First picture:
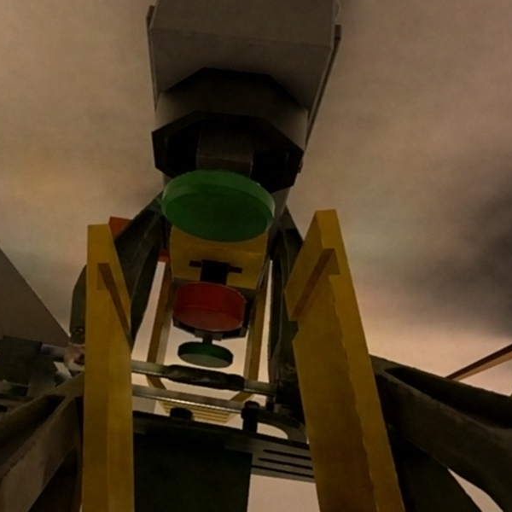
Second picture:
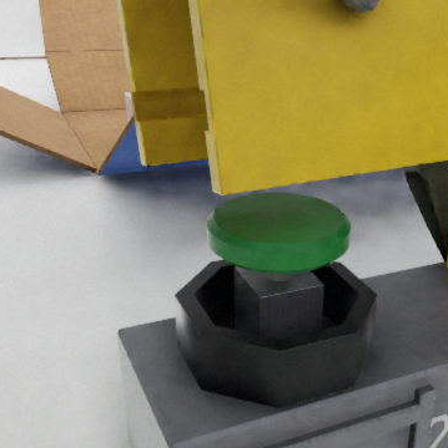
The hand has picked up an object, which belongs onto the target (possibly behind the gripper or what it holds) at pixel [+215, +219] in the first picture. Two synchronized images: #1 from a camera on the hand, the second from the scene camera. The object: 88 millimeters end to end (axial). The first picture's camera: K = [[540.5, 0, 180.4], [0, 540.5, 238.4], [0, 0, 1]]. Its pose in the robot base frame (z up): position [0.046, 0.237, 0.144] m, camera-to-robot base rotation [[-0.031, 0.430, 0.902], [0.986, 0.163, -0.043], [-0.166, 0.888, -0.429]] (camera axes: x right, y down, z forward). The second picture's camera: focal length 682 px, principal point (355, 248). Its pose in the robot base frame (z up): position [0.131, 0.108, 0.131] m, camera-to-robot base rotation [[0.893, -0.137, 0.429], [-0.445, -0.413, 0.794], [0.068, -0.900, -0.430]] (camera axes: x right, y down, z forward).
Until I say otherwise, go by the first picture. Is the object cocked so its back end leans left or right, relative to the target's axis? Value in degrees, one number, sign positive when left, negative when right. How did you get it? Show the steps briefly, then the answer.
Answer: Leading end at (209, 261)
50 mm back along its center line: (227, 455)
If it were straight, that would be at (179, 453)
The difference has a component of 48.3 px right
At about 4.27 px/mm, that's 48.3 / 4.27 = 11.3 mm
Its back end leans asin(11.3 / 50) = 13° that way, so its leading end points left
So: -13

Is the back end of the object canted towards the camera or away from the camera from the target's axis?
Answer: Towards

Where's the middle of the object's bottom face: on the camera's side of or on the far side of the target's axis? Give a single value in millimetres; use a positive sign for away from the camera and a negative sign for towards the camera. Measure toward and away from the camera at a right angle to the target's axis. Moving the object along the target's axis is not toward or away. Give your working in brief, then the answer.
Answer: The first picture: leading end at (209, 261), target at (215, 219)
The second picture: leading end at (288, 161), target at (280, 215)
Let g be the gap along the axis, d the offset away from the first picture's camera, and s the offset to the right in the first picture
s ≈ 0.1 mm
In the first picture it looks 11.9 mm out along the axis: 0.88 g + 0.47 d = 11.9
In the second picture it looks 1.5 mm across the axis (right is positive): 0.93 d - 0.38 s = 1.5
Solving: g = 12.6 mm, d = 1.7 mm
So: 1.7

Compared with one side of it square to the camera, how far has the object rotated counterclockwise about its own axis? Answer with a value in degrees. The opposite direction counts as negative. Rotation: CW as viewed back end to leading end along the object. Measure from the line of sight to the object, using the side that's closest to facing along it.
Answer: -4
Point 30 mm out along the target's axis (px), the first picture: (199, 319)
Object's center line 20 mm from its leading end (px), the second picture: (279, 66)
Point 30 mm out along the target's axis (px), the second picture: (283, 81)
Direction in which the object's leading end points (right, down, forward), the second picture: [0.07, 0.96, 0.26]
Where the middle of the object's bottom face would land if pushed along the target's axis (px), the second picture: (286, 214)
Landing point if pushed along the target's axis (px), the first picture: (215, 221)

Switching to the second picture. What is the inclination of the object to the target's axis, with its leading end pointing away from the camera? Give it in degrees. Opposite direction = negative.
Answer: -11

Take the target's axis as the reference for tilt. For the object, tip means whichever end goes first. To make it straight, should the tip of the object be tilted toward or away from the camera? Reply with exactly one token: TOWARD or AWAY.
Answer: AWAY
